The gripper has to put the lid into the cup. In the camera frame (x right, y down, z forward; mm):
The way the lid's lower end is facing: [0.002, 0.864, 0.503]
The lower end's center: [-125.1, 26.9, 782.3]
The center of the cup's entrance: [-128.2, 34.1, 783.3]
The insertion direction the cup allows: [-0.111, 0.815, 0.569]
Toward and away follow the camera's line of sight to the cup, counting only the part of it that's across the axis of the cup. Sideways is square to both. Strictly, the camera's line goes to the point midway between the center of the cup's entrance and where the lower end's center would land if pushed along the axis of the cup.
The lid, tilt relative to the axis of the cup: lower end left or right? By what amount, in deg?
5.9° right
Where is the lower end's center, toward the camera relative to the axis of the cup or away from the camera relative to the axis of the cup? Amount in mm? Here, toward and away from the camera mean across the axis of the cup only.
3 mm away
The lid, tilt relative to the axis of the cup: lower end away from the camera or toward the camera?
Toward
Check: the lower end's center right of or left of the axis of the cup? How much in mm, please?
3 mm right
